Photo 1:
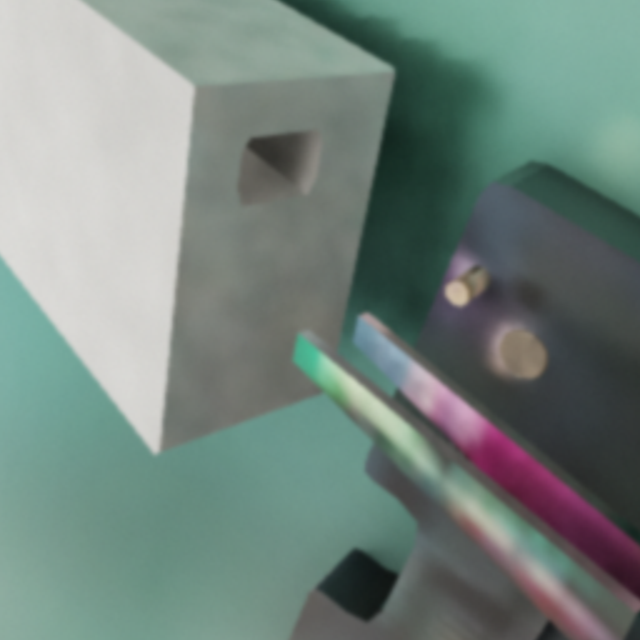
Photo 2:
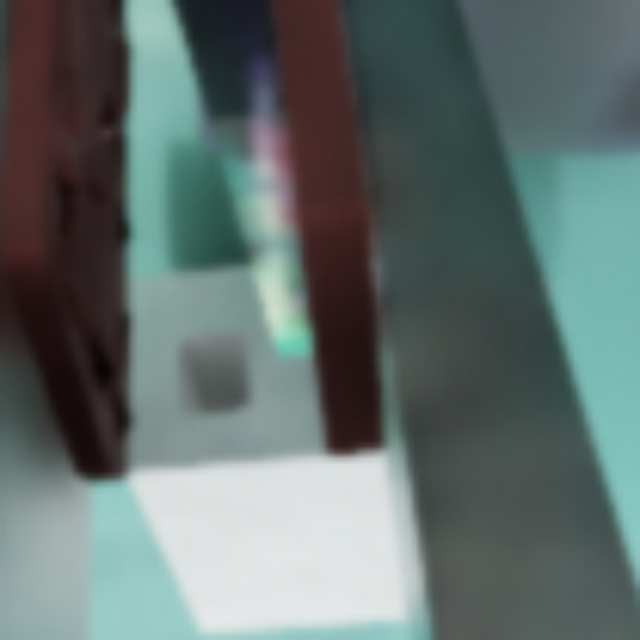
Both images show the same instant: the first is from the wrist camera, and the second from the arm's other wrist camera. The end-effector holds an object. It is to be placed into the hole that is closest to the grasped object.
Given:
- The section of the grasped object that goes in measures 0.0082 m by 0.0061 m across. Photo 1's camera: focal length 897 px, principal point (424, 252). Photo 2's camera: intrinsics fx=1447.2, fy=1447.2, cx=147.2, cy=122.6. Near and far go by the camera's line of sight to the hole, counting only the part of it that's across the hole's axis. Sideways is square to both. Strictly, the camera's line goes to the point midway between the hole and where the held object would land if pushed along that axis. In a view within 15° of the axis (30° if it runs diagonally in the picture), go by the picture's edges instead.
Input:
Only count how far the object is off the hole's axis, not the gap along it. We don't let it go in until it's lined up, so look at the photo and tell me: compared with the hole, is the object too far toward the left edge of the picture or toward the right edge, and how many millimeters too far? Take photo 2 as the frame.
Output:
Toward the right edge, 9.3 mm
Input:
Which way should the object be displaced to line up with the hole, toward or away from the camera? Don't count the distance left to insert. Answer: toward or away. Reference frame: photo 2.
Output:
away
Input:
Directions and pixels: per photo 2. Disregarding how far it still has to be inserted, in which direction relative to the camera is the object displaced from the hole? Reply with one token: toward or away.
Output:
toward
